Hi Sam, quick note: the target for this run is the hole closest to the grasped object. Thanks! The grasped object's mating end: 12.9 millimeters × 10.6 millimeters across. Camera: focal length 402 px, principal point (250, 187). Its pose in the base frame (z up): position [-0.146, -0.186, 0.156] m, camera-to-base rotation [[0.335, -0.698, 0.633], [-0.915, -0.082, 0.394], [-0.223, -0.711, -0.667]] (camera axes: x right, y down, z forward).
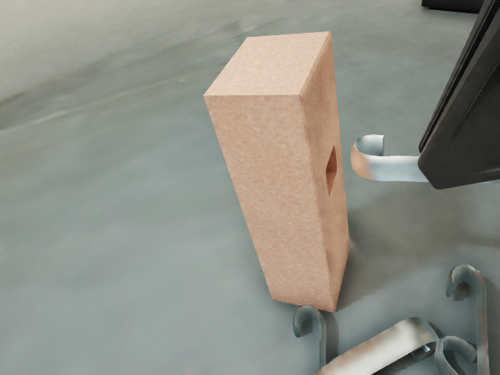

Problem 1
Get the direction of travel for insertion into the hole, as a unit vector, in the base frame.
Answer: [0.00, 1.00, 0.00]
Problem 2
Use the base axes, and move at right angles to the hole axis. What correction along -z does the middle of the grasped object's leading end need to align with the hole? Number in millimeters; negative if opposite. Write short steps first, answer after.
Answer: Move down in the image ≈ 5.2 mm, along [-0.67, 0.00, -0.74]
Move farther from the camera ≈ -0.7 mm, along [0.74, 0.00, -0.67]
z: 5.2 × -0.74 + -0.7 × -0.67 = -3.4 mm
Answer: 3.4
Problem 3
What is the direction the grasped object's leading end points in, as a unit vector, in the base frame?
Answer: [-0.02, 1.00, -0.01]
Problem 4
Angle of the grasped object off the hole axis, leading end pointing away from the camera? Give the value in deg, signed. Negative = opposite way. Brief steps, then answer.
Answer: If it were straight, the grasped object would be seen about 81° from end-on
It's seen about 81° from end-on
Its tail end leans 81 - 81 = 0°
Answer: 0
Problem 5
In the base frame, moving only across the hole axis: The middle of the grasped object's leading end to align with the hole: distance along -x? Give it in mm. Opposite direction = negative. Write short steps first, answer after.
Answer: Move down in the image ≈ 5.2 mm, along [-0.67, 0.00, -0.74]
Move farther from the camera ≈ -0.7 mm, along [0.74, 0.00, -0.67]
x: 5.2 × -0.67 + -0.7 × 0.74 = -4.0 mm
Answer: 4.0
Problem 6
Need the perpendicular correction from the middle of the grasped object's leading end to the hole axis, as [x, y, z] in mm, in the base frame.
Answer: [-4.0, 0.0, -3.4]
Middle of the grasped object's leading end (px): (351, 156)
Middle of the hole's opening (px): (331, 170)
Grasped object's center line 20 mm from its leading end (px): (415, 158)
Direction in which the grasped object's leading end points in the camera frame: [-0.92, -0.07, 0.39]
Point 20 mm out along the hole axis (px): (393, 174)
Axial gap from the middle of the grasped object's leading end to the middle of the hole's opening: 6.2 mm
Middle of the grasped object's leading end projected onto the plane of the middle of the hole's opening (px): (333, 155)
